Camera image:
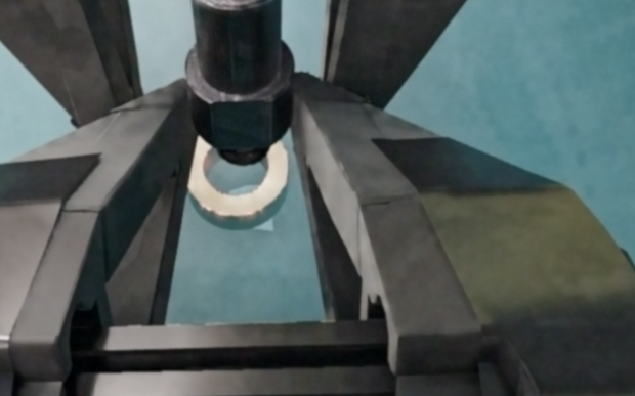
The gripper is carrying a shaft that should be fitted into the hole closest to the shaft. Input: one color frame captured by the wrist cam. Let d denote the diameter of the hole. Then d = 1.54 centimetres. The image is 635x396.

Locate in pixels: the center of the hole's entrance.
(235, 166)
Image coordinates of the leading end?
(242, 145)
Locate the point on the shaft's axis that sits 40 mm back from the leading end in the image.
(236, 11)
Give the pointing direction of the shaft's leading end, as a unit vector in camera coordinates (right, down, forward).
[0.02, 0.58, 0.81]
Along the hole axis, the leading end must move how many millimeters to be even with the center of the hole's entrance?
22 mm
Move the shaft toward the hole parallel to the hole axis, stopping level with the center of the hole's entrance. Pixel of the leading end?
(246, 186)
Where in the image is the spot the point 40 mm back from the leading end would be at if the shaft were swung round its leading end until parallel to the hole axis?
(233, 39)
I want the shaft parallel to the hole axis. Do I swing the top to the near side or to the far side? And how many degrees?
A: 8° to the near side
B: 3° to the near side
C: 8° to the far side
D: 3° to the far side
A
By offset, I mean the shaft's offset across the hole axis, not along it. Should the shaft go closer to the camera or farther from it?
Farther
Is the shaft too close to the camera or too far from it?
Too close
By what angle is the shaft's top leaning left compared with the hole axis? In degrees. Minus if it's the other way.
-1
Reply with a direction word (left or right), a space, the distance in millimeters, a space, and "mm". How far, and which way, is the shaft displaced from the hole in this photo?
right 2 mm
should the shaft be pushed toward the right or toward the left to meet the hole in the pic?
toward the left
